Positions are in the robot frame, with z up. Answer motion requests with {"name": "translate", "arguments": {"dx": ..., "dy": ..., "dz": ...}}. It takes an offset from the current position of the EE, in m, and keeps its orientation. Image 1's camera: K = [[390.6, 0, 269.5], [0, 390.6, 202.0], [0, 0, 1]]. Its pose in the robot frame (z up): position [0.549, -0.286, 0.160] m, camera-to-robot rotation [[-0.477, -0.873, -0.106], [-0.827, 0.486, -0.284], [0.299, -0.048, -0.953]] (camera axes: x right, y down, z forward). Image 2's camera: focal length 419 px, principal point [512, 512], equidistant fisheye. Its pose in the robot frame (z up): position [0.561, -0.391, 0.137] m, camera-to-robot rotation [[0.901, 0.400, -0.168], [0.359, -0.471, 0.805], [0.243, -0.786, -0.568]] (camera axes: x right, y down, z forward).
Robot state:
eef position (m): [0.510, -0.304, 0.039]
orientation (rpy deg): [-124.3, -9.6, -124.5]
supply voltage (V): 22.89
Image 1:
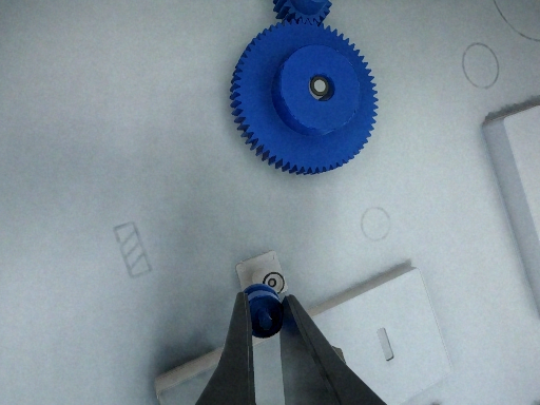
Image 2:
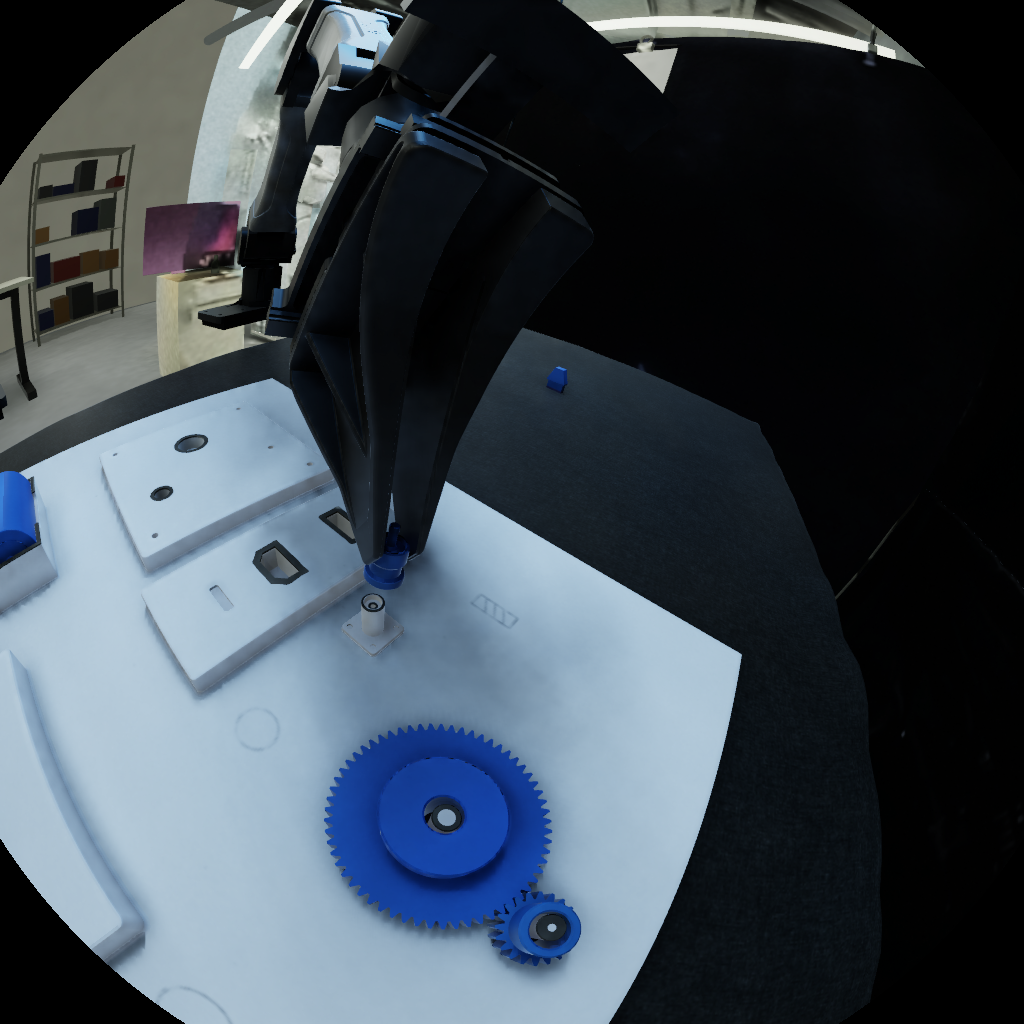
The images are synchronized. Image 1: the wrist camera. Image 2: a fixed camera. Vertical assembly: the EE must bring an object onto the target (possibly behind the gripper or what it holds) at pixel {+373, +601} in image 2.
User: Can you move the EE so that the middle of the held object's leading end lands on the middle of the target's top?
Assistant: {"name": "translate", "arguments": {"dx": 0.002, "dy": -0.009, "dz": -0.004}}

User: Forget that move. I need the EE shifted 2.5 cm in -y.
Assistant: {"name": "translate", "arguments": {"dx": 0.000, "dy": -0.025, "dz": 0.000}}

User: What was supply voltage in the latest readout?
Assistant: 22.89 V
